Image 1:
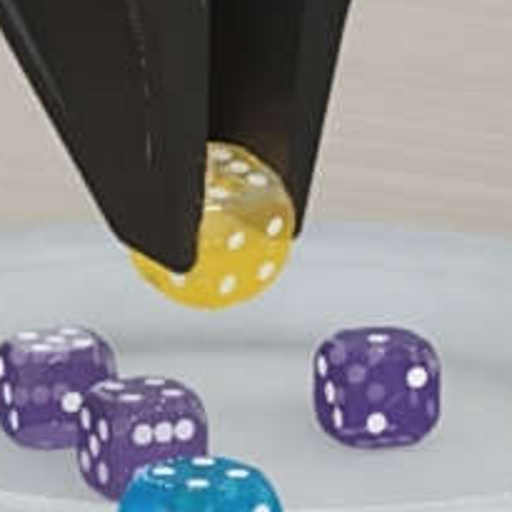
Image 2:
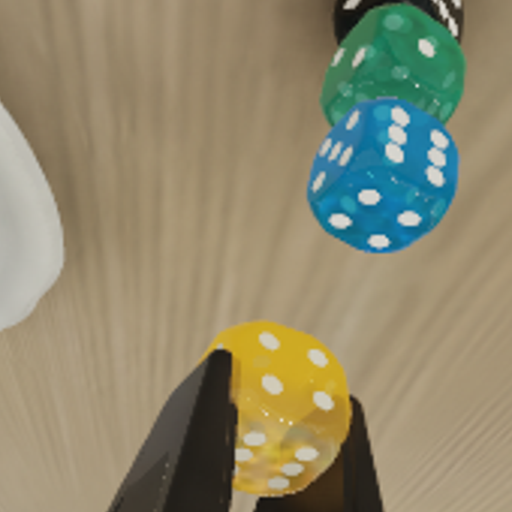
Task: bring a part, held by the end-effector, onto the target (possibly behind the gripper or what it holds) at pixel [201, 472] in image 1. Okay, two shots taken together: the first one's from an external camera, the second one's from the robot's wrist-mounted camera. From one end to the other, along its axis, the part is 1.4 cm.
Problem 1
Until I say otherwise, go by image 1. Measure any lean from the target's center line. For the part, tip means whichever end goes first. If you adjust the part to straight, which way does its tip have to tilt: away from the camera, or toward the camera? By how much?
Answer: Toward the camera, 17 degrees

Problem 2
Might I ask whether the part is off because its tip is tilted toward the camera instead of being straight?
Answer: No

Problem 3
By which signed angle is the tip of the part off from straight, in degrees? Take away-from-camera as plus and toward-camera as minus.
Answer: +17°

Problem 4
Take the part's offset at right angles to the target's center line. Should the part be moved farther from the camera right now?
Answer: No

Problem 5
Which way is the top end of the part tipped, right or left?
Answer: It's tipped right.
